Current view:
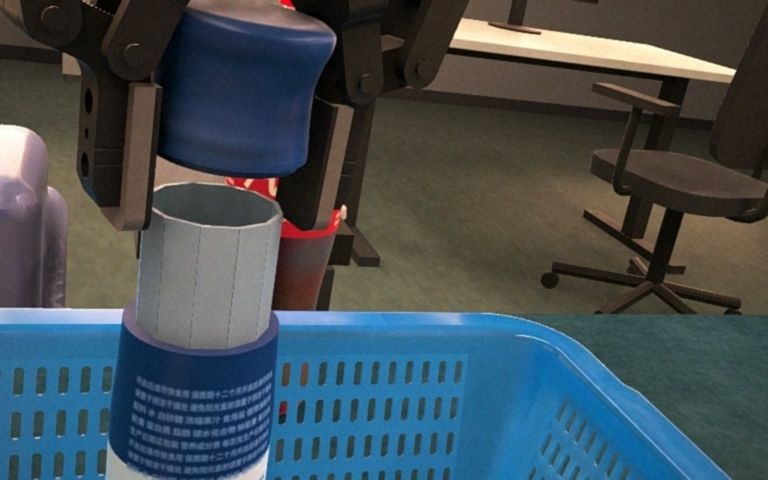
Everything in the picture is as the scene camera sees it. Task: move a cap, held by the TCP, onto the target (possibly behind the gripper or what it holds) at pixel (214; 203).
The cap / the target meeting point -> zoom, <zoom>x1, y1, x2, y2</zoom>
<zoom>60, 0, 460, 400</zoom>
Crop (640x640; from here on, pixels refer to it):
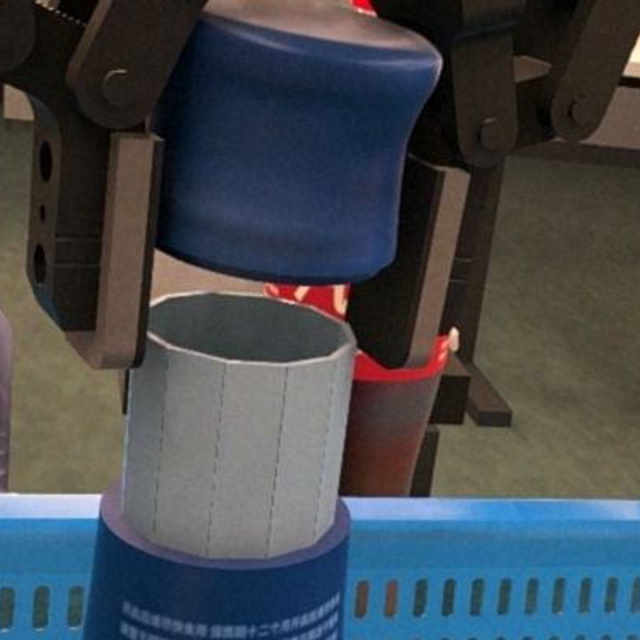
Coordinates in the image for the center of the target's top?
(246,325)
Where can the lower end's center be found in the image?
(261,242)
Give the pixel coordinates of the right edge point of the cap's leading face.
(380,262)
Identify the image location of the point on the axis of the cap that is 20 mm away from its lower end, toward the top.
(279,127)
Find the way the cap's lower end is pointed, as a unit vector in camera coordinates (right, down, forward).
[-0.22, 0.91, 0.36]
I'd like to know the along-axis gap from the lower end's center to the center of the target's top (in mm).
16.0 mm
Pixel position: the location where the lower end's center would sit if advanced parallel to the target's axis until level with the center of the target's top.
(252,330)
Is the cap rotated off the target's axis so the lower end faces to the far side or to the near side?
Far side
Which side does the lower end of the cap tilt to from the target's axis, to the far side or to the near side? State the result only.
Far side
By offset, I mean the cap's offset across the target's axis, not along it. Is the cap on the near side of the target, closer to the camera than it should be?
Yes
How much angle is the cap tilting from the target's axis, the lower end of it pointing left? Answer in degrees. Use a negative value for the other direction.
3
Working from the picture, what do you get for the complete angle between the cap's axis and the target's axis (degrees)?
4°
